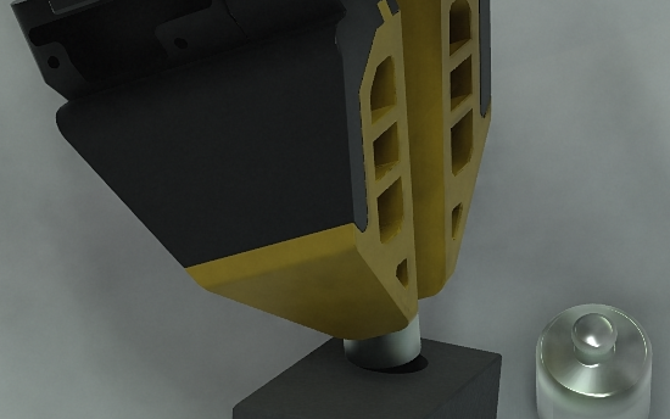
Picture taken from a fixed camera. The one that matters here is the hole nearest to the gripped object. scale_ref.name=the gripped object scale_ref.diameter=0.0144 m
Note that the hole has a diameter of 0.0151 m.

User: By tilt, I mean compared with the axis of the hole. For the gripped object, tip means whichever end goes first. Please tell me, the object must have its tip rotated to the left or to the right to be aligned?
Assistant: To the left.
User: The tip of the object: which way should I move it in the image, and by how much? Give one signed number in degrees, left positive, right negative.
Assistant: 9°
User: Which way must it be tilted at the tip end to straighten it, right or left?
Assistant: left
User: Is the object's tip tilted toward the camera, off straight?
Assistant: No.
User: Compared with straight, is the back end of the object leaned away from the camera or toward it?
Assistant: Toward the camera
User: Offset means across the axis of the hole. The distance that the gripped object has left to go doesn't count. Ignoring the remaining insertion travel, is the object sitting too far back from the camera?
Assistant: No.
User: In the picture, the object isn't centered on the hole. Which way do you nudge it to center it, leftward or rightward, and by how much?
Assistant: Rightward, 1 mm
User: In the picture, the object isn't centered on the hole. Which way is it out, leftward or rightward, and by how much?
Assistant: Leftward, 1 mm
